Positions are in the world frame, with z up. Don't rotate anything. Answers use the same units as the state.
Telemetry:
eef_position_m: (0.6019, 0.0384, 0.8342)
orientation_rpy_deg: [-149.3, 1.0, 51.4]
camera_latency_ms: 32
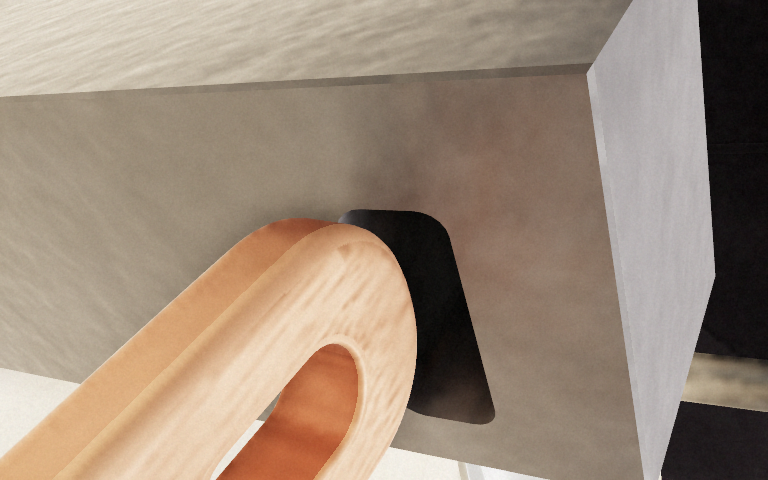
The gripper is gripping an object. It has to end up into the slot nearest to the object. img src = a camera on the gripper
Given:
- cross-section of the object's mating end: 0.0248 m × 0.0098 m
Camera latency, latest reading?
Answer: 32 ms
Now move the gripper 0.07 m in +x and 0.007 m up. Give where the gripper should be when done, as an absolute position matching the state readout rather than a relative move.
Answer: (0.6719, 0.0384, 0.8412)
